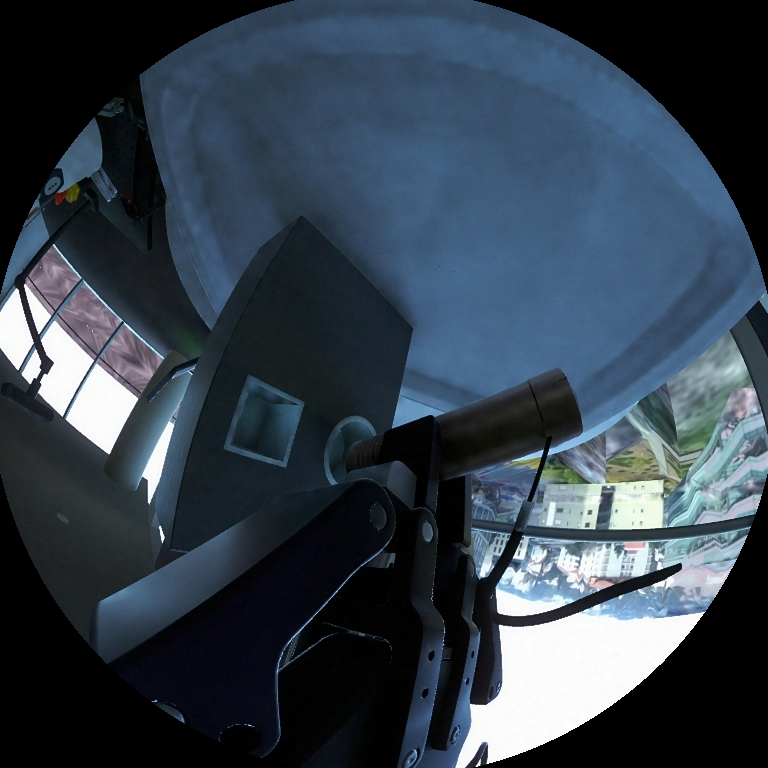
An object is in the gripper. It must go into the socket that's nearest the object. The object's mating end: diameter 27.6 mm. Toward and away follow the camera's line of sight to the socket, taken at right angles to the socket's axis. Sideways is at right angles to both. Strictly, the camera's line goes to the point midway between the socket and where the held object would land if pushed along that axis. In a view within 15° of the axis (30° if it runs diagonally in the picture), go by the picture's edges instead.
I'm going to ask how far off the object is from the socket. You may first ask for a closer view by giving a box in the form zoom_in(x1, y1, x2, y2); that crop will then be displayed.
zoom_in(250, 330, 590, 670)
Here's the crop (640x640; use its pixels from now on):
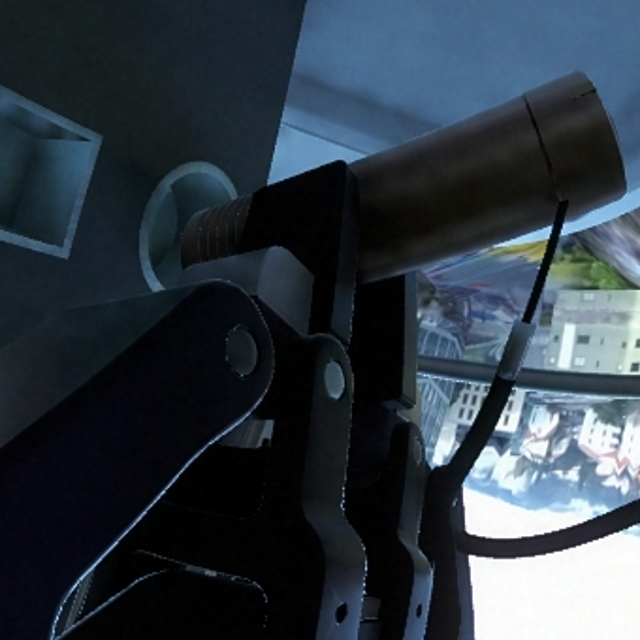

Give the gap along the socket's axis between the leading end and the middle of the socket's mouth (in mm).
5.3

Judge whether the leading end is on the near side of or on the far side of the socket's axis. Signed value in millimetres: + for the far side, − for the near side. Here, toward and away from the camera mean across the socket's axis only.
4.0

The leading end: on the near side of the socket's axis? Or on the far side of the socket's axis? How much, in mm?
4.0 mm to the far side

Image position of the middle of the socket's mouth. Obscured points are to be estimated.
[195, 235]

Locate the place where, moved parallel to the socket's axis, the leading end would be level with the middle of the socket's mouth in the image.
[201, 260]

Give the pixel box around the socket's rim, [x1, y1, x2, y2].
[148, 172, 235, 297]

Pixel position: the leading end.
[217, 264]

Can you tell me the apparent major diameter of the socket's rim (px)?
126

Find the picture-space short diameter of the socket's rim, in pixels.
86

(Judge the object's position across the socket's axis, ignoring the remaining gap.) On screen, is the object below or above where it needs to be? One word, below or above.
below

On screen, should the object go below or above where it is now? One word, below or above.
above

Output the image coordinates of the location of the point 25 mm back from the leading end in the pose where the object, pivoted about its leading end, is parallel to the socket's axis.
[305, 282]

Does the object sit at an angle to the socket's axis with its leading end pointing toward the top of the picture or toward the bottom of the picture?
Down

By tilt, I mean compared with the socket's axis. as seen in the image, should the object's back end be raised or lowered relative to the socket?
it should be lowered.

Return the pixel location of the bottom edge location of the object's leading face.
[222, 319]

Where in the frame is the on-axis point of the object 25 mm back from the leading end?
[305, 239]
